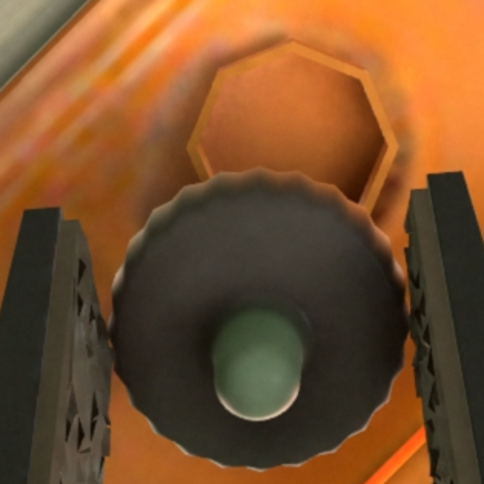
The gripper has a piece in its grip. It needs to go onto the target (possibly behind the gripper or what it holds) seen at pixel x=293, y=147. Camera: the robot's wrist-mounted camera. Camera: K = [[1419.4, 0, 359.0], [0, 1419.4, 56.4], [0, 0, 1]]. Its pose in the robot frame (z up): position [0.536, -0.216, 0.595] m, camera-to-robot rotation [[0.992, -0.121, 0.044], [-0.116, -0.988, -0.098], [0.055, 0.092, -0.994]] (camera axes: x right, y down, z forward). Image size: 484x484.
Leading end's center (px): (260, 305)
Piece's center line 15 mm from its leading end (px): (258, 354)
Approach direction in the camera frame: [-0.06, -0.09, 0.99]
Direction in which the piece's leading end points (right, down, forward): [-0.05, -0.19, 0.98]
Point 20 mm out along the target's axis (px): (294, 171)

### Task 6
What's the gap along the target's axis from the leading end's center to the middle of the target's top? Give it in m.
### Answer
Hard to tell from nearly end-on: probably 0.0230 to 0.0440 m. A look from the side would settle it.
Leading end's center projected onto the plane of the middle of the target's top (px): (263, 246)
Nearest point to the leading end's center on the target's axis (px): (295, 188)

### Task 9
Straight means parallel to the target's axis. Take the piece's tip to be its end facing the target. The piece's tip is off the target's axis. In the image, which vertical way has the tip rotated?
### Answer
Up

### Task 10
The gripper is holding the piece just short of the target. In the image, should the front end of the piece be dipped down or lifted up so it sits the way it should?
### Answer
down

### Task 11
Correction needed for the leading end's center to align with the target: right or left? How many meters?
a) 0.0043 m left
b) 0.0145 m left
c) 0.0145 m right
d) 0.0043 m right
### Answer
d

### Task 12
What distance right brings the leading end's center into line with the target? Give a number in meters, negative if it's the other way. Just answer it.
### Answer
+0.0043

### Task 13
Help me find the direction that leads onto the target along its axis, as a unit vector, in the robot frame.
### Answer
[0.00, 0.00, -1.00]

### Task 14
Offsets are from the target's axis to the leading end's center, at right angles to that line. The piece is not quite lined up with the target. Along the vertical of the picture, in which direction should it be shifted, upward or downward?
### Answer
Upward

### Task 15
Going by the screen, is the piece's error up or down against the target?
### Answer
The error is down on the screen.

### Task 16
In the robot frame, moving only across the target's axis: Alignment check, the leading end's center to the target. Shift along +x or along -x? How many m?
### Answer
0.0059 m +x

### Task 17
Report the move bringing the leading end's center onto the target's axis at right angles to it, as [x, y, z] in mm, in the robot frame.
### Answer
[5.9, 13.9, 0.0]

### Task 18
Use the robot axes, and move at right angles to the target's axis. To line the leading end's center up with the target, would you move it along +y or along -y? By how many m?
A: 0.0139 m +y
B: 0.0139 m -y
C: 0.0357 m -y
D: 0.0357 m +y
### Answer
A
